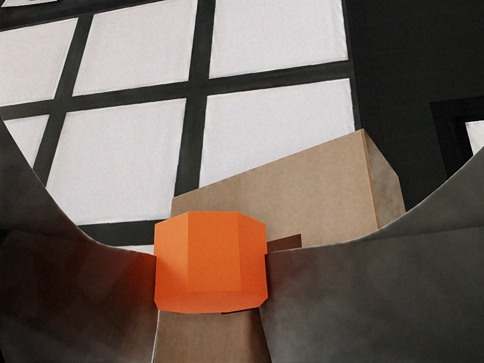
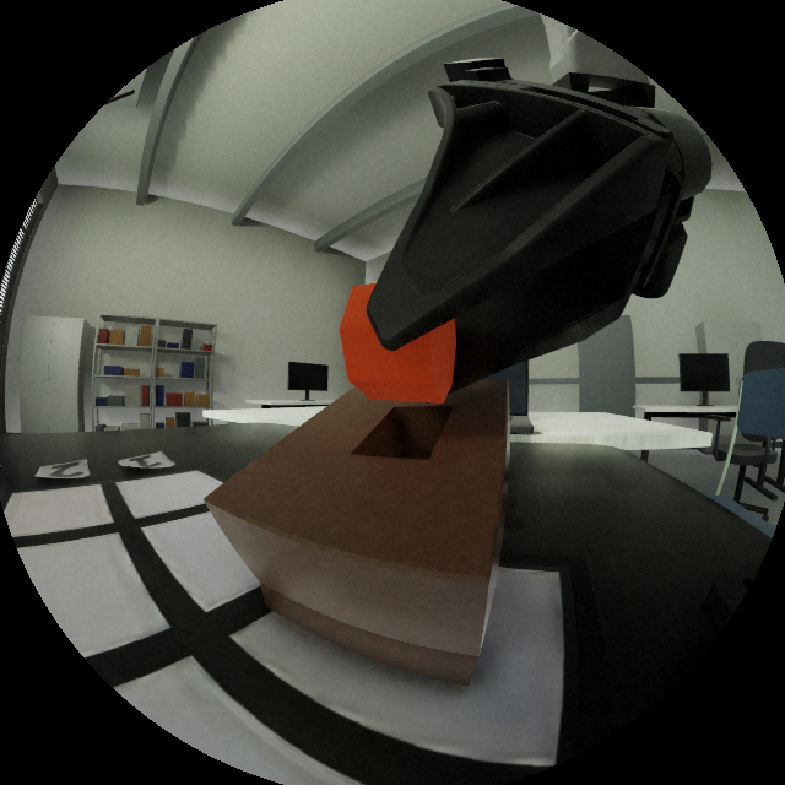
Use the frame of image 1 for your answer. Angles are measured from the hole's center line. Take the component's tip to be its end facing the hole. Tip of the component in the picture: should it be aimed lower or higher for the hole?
lower
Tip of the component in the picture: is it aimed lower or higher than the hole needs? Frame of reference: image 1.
higher
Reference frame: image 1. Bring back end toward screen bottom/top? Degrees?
Toward screen top, 6°
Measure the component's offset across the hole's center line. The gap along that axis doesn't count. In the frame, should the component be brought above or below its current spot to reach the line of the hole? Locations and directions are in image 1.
Above
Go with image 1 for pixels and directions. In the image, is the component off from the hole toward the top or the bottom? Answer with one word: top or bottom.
bottom
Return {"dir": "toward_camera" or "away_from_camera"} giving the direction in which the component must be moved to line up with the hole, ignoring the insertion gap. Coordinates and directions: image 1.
{"dir": "away_from_camera"}
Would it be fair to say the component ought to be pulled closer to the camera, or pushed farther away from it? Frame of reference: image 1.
pushed
